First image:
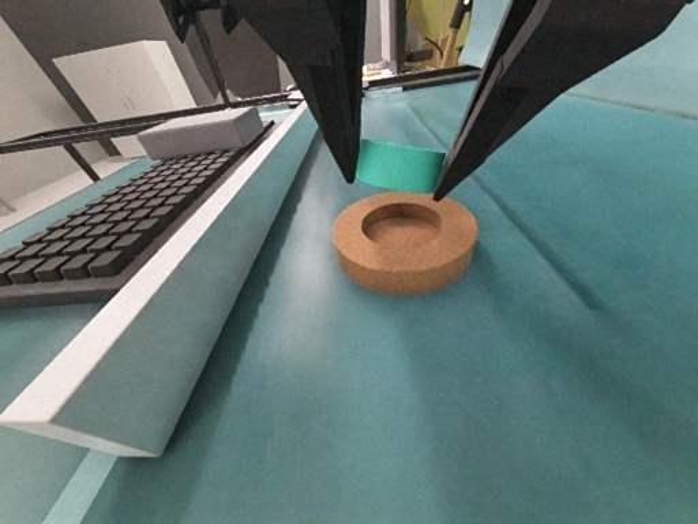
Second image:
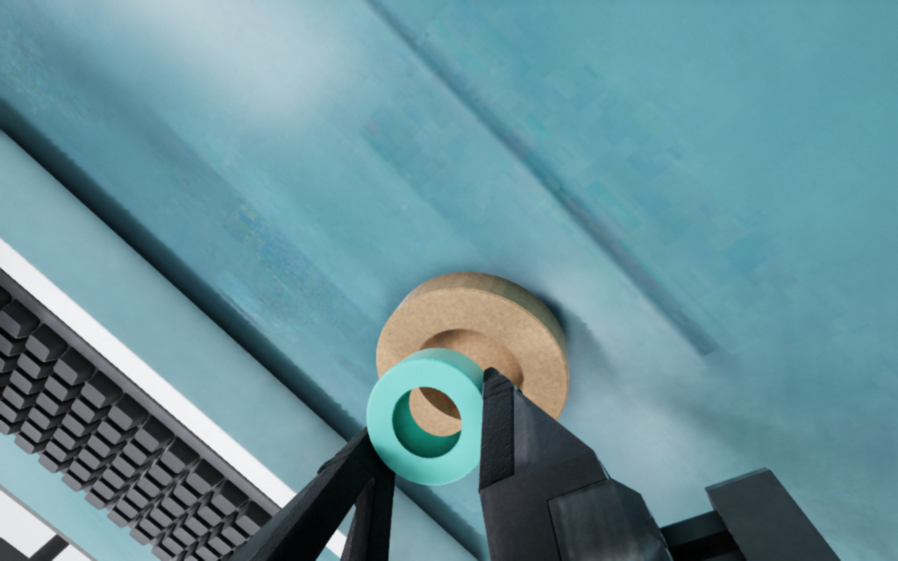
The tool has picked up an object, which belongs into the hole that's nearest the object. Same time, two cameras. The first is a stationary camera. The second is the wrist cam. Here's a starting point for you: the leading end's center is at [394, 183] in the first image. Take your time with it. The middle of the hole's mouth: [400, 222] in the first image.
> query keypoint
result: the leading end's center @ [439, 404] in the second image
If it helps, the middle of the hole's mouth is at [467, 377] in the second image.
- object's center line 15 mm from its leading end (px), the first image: [401, 153]
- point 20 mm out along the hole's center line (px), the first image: [400, 190]
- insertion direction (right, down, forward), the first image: [0.13, 0.74, 0.66]
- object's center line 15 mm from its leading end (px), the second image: [429, 418]
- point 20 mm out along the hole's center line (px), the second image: [456, 409]
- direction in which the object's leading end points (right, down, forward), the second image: [0.22, -0.04, 0.98]
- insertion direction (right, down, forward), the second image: [0.24, -0.40, 0.89]
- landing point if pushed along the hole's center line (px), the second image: [453, 371]
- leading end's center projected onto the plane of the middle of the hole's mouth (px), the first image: [394, 217]
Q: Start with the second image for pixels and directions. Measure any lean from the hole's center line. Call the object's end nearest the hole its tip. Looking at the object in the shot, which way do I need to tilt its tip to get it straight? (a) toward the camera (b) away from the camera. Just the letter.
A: a
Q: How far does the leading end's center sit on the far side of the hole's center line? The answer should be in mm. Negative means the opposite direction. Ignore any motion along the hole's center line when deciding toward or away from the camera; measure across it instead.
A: -0.3
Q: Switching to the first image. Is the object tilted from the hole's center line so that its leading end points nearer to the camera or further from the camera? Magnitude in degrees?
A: nearer, 17°
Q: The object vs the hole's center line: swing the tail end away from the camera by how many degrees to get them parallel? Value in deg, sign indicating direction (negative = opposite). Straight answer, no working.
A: -17
